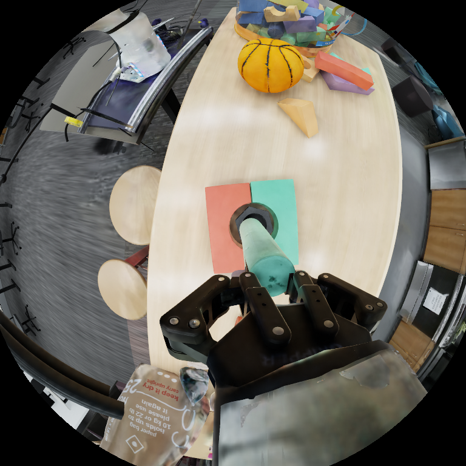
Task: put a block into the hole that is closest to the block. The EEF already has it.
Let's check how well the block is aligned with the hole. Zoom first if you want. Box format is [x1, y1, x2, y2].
[200, 180, 300, 280]
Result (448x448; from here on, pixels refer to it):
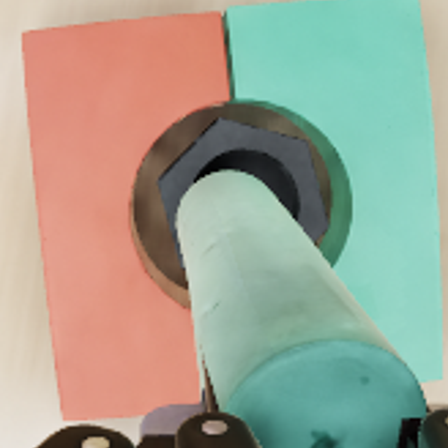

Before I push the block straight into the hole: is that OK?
No. Tilt the block's tail end 9° up in the image, pivoting on its leading end. Shift the block 6.9 mm right and 5.2 mm up in the image. Then slide it straight in.

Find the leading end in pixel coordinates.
[228, 221]

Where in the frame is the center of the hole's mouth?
[244, 204]

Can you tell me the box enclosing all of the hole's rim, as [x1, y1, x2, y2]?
[188, 148, 299, 260]

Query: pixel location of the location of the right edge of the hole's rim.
[299, 205]

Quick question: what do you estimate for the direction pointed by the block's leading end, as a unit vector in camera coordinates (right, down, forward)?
[-0.01, -0.26, 0.97]

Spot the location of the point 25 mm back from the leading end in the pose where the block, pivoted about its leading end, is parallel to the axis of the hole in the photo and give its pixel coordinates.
[234, 228]

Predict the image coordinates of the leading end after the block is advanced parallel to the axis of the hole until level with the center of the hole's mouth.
[225, 218]
